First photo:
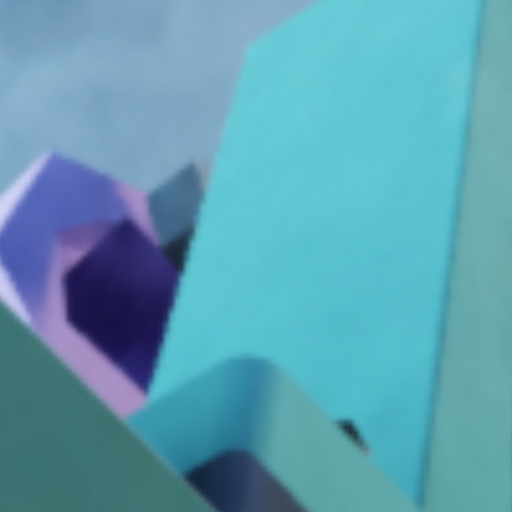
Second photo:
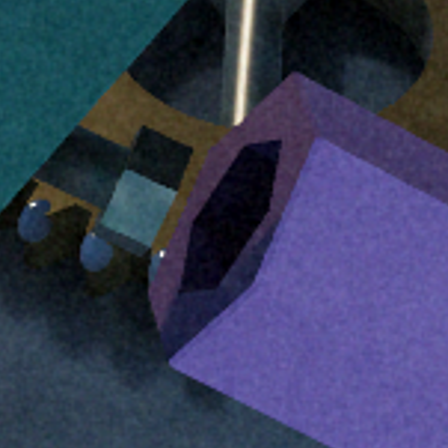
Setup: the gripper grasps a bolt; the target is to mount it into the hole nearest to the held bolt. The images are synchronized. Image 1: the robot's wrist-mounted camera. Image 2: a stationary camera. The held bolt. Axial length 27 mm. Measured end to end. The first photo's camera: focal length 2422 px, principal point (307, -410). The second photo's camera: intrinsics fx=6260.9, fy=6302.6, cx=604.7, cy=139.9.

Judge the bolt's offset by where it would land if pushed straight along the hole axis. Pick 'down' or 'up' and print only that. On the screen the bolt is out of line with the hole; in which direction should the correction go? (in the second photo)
up
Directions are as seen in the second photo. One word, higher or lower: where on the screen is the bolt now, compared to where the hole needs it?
lower
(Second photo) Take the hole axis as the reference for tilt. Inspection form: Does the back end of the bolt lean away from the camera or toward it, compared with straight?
The back end leans 15° away from the camera.
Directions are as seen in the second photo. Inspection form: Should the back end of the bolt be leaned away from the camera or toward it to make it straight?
The back end should be leaned 15° toward the camera.
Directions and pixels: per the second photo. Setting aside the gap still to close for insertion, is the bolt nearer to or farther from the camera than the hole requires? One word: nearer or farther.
farther
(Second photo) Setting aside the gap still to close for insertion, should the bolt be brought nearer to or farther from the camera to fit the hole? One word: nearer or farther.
nearer
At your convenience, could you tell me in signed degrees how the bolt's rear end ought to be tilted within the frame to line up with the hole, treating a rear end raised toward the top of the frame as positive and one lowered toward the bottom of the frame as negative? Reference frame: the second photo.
+3°
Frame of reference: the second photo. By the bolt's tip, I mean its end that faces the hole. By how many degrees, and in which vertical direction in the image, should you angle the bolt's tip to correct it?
3° down
